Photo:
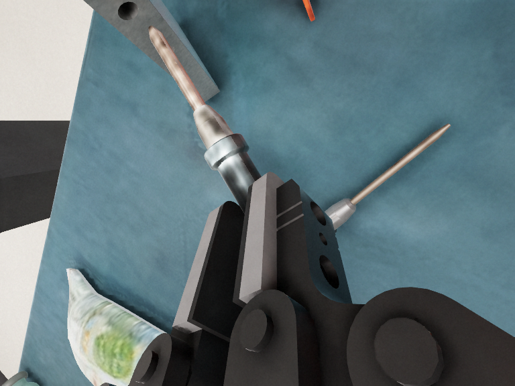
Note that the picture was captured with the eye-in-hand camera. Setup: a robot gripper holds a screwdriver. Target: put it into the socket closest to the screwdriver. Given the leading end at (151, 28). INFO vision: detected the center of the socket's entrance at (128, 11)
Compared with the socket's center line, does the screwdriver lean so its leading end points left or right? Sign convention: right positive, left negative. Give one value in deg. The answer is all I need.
+1
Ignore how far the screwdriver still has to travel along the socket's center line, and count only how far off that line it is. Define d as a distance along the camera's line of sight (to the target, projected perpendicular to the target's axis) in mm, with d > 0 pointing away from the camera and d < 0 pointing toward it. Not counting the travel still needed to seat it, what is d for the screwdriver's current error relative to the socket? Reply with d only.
6.0
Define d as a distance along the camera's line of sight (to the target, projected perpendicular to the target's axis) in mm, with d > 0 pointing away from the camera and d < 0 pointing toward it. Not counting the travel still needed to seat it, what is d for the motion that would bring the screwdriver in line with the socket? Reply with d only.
-6.0
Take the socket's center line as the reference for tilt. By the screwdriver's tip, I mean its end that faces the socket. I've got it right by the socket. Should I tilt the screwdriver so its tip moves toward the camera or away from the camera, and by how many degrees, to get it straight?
Tip toward the camera, 5°
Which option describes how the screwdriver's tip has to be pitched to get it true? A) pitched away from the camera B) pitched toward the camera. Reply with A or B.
B
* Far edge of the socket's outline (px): (133, 18)
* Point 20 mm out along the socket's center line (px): (162, 65)
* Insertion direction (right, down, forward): [-0.53, -0.85, 0.00]
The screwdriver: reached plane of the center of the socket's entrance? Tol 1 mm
No
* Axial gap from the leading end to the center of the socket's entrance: 3.7 mm
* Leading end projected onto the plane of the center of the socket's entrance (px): (145, 18)
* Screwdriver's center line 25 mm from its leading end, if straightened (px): (190, 90)
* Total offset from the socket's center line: 6.9 mm
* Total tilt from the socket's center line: 5°
